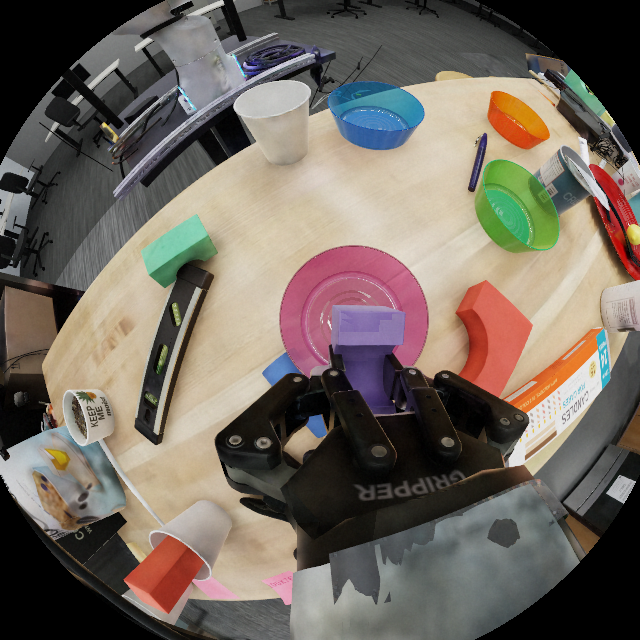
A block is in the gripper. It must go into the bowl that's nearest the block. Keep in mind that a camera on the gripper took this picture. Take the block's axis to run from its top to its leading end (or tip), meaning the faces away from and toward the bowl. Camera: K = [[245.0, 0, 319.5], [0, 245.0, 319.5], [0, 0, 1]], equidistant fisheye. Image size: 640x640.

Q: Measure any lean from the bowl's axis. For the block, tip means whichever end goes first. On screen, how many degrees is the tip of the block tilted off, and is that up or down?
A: 13.5°, up

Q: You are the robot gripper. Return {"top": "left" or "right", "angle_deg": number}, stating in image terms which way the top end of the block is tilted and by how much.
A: {"top": "right", "angle_deg": 7.5}

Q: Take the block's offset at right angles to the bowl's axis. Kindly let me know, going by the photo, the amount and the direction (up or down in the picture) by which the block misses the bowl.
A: Down, 30 mm

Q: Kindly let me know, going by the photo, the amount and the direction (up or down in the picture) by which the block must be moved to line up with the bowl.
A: Up, 30 mm

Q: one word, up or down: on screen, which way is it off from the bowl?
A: down
